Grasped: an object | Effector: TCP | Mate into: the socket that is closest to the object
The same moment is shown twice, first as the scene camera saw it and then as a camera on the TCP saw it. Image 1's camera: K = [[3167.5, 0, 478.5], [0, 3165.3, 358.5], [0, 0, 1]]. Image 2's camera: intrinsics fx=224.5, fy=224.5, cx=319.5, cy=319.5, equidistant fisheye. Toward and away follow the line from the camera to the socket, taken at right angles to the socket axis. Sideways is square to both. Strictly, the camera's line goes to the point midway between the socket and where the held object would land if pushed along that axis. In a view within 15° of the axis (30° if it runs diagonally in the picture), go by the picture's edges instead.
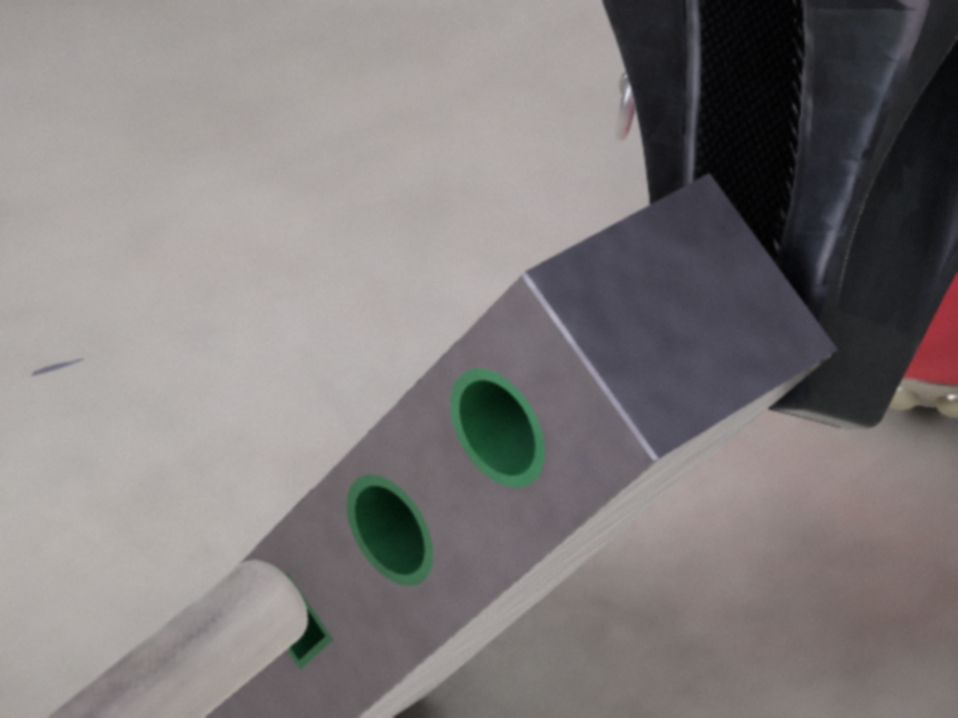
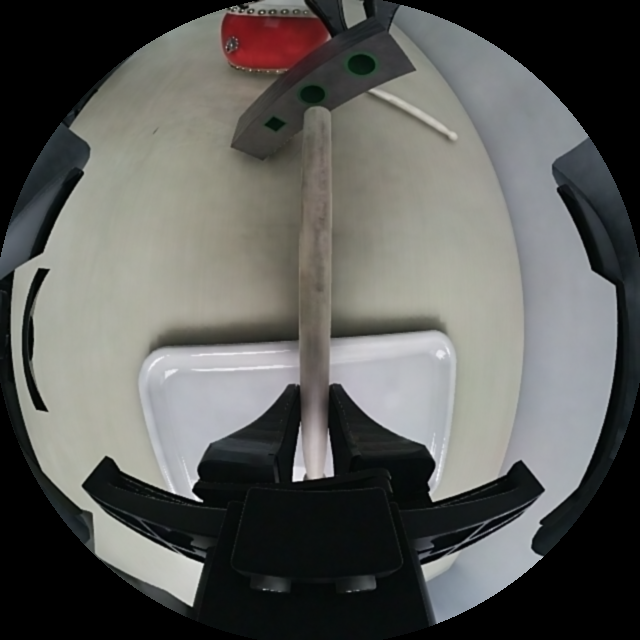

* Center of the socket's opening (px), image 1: x=389, y=530
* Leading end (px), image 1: x=281, y=592
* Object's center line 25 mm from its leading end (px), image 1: x=162, y=688
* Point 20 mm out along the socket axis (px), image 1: x=297, y=584
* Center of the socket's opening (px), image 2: x=312, y=94
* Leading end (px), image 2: x=317, y=112
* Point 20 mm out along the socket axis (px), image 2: x=312, y=110
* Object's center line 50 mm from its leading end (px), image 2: x=316, y=185
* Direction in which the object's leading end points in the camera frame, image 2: [0.01, -0.99, -0.15]
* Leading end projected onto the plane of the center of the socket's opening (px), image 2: x=317, y=91
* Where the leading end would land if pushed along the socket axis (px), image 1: x=401, y=521
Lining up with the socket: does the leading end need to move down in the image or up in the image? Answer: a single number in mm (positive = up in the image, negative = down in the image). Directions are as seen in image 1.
-0.2
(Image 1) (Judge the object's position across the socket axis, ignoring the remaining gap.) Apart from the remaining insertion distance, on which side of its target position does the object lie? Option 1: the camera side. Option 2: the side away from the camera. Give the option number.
1
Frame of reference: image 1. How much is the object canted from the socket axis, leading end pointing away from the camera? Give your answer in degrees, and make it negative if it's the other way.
-6
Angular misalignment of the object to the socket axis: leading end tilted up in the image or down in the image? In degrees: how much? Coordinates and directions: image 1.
Up, 8°
